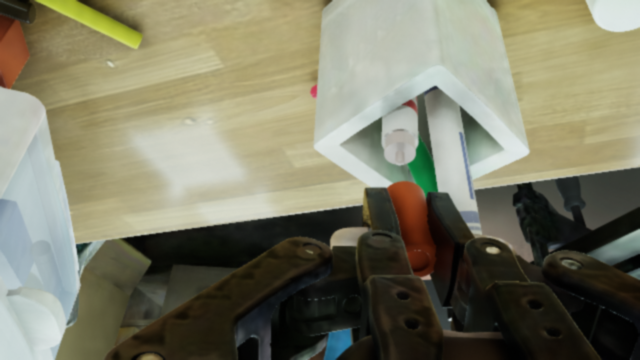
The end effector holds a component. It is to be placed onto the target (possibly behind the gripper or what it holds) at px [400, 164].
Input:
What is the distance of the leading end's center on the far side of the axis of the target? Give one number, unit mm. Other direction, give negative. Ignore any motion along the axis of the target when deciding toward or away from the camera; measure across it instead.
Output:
0.3
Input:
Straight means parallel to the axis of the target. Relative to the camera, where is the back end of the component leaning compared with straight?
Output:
Toward the camera
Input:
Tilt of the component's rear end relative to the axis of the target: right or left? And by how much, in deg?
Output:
Right, 5°
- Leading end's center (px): (402, 199)
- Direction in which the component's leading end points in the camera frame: [0.02, -0.54, 0.84]
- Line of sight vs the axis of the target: 52°
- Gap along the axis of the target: 15.8 mm
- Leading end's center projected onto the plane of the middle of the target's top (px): (400, 164)
